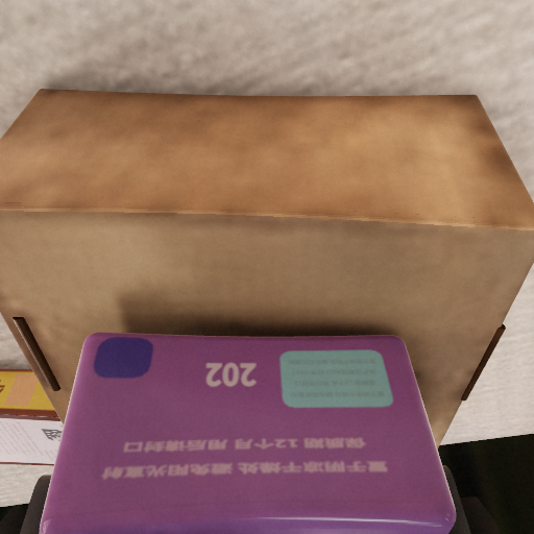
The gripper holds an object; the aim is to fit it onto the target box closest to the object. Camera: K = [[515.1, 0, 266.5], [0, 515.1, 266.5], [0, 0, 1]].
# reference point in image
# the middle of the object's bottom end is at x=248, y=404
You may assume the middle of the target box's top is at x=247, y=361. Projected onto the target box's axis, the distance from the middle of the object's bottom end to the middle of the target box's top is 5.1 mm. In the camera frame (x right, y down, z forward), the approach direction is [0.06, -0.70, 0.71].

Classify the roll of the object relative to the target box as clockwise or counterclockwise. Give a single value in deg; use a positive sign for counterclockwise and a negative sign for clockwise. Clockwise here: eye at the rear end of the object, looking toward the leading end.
-1

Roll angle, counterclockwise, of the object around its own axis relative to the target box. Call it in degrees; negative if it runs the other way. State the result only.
-1

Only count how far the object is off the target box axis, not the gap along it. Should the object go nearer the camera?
Yes

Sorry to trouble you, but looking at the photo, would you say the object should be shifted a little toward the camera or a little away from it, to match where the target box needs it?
toward

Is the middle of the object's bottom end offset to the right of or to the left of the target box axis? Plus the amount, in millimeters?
right, 1.3 mm

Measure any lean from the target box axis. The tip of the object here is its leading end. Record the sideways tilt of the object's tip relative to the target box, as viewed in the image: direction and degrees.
Left, 5°

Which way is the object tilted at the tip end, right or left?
Left

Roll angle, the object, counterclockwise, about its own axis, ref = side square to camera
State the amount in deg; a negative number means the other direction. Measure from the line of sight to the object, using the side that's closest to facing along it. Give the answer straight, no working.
1

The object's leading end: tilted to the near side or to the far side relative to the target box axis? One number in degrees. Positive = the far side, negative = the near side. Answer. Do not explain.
3
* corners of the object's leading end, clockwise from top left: x=86, y=327, x=404, y=323, x=364, y=459, x=132, y=464
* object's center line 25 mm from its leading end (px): x=248, y=504
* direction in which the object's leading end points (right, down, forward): [-0.03, -0.67, 0.74]
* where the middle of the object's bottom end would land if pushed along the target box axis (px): x=249, y=386
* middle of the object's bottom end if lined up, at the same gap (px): x=245, y=379
